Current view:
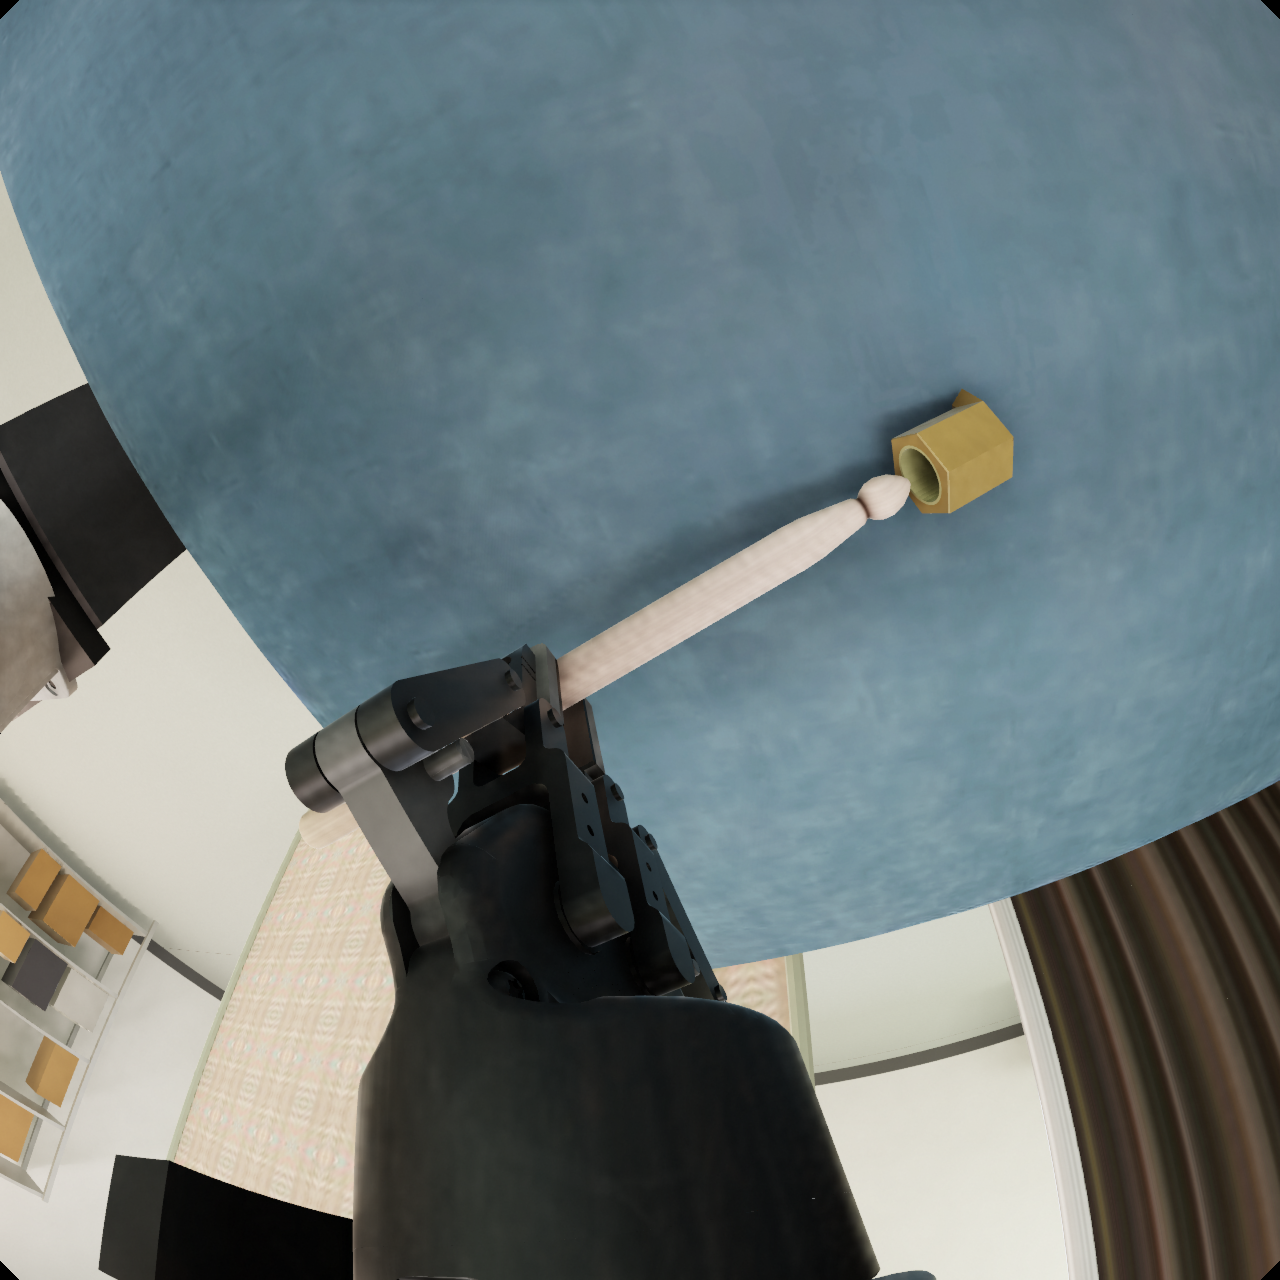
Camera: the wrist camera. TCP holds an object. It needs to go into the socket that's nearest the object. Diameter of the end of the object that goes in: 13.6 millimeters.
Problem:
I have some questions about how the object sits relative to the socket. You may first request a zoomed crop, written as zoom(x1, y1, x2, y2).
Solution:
zoom(760, 350, 980, 570)
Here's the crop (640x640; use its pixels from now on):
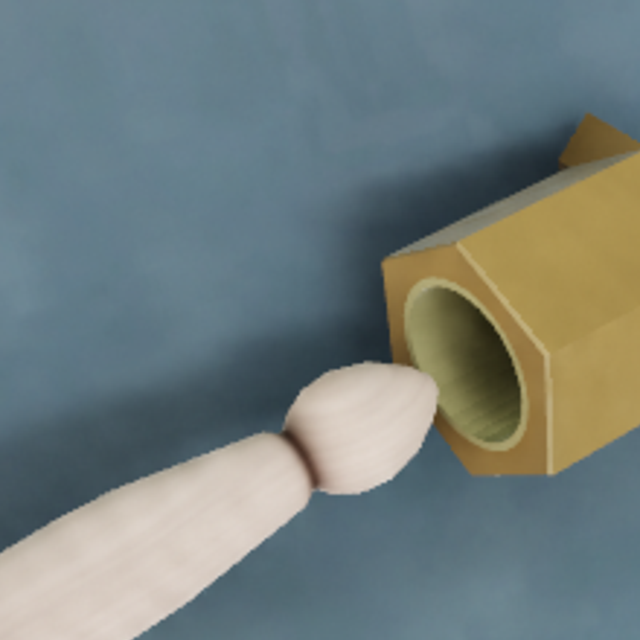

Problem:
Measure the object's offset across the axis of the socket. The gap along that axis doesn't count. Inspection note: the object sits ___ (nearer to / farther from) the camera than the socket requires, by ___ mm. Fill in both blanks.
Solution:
Farther from, 7 mm

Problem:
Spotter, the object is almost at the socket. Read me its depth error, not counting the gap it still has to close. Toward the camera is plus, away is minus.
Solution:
-7 mm

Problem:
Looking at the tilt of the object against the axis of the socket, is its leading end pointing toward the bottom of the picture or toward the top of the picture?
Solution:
Up

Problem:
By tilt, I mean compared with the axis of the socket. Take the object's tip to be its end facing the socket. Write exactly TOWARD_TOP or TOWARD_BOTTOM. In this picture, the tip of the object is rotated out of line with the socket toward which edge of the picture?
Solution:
TOWARD_TOP

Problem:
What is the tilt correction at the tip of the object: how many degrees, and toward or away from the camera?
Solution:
6° away from the camera

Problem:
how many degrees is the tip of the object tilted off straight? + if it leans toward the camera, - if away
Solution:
+6°

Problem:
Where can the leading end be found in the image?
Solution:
(433, 382)

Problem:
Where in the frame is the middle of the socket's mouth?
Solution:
(464, 365)

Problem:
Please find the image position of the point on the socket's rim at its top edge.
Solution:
(423, 289)

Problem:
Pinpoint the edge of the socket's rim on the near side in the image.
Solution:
(504, 343)

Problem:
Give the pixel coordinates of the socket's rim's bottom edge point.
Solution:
(504, 441)

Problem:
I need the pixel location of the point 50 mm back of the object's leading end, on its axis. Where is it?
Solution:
(67, 599)

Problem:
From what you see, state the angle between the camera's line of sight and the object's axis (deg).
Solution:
65 deg

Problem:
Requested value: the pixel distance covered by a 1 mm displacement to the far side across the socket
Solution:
4.7

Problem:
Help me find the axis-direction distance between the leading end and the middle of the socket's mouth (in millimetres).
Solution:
0 mm

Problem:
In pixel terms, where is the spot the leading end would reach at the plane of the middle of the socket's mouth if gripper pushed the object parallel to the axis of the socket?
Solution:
(435, 381)

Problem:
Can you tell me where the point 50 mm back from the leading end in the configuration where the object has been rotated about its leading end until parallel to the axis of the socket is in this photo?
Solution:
(69, 577)
